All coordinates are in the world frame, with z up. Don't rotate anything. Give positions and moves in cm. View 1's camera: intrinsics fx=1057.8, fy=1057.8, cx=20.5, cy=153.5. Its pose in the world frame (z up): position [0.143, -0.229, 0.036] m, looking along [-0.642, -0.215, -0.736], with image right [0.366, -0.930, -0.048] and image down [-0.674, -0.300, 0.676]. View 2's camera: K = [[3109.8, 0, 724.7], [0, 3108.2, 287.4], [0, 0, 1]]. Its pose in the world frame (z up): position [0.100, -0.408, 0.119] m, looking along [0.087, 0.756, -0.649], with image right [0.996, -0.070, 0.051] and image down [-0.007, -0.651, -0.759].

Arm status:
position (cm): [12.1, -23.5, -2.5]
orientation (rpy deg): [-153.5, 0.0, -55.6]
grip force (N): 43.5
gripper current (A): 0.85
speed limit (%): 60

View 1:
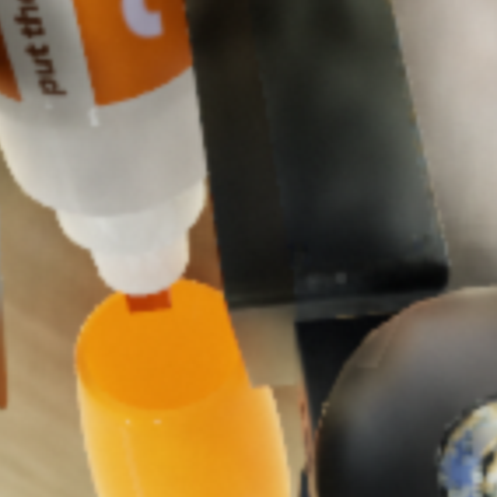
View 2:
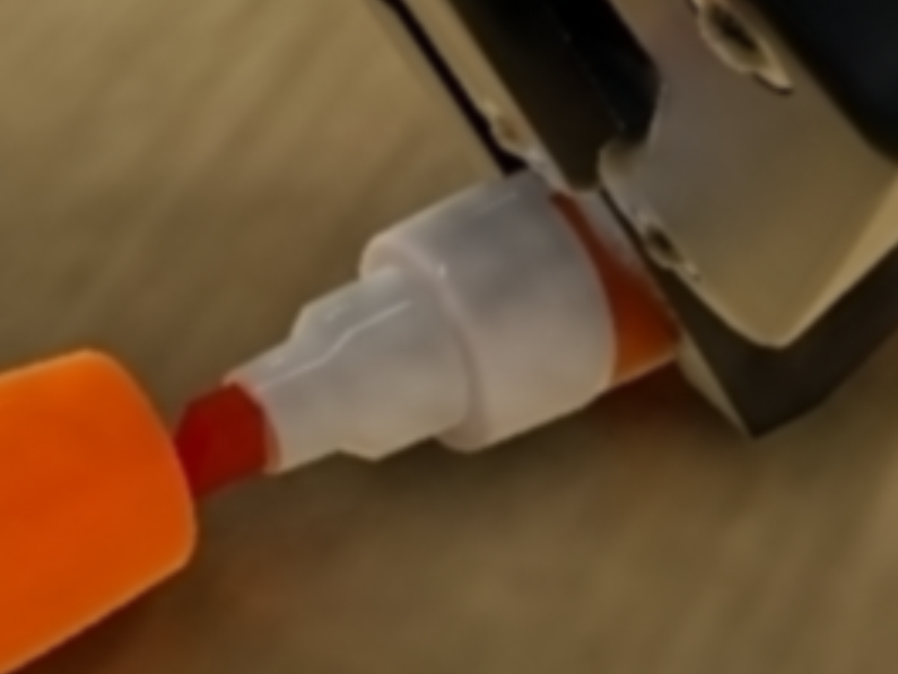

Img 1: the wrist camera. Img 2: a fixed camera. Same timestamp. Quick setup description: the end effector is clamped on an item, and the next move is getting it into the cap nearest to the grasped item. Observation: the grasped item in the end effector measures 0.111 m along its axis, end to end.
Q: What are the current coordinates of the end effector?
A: [12.1, -23.5, -2.5]
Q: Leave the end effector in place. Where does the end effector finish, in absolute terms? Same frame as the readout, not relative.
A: [12.1, -23.5, -2.5]
